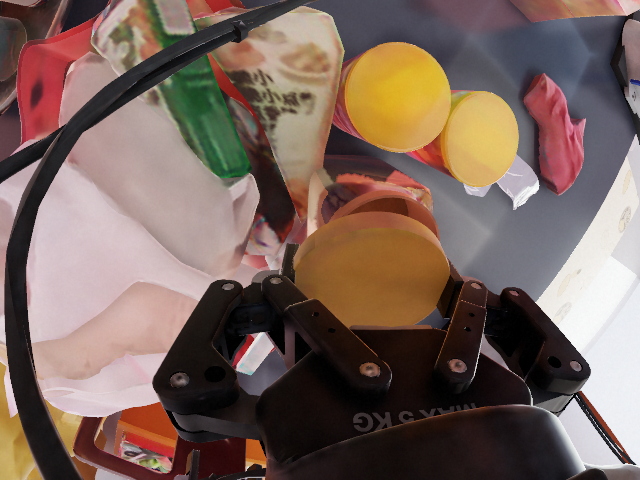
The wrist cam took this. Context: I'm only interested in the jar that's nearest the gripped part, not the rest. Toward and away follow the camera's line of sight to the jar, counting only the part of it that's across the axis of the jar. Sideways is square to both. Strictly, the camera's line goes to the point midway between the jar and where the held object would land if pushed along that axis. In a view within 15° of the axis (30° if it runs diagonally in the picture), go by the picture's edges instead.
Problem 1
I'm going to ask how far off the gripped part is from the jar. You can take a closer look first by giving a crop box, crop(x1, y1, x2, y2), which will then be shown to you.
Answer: crop(190, 80, 480, 370)
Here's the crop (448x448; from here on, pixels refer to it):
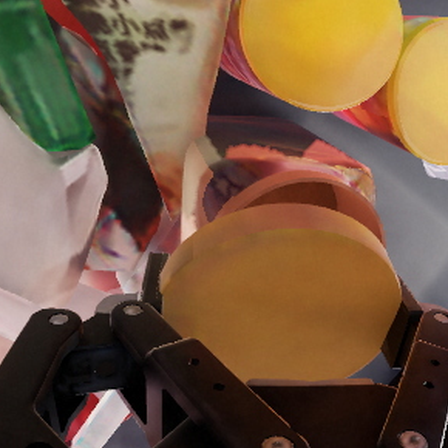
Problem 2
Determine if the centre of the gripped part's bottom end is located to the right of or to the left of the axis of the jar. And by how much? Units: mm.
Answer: Left, 13 mm
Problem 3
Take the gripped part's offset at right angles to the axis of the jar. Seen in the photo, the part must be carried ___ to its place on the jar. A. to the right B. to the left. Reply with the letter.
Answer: A
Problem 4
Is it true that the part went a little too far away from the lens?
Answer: No
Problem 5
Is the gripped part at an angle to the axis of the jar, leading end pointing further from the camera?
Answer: No
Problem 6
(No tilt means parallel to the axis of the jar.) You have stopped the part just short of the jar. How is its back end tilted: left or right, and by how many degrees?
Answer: Left, 14°
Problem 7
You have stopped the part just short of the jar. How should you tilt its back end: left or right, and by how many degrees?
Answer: Right, 14°
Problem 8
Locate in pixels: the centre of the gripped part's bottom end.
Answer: (276, 305)
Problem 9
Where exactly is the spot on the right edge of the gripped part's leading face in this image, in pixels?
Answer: (389, 259)
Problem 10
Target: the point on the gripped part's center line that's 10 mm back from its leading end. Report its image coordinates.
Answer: (279, 327)
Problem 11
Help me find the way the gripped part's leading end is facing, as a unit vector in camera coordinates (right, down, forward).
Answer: [0.01, -0.62, 0.78]
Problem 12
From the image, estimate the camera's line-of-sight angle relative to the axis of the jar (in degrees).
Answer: 36°
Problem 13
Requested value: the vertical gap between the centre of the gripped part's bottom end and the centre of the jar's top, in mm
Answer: 24 mm
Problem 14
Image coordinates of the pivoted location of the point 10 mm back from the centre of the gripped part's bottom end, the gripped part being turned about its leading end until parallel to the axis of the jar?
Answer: (285, 322)
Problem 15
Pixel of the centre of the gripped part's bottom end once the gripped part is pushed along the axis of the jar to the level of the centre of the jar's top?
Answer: (258, 269)
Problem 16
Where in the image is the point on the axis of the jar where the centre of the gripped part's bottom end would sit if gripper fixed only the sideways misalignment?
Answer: (323, 304)
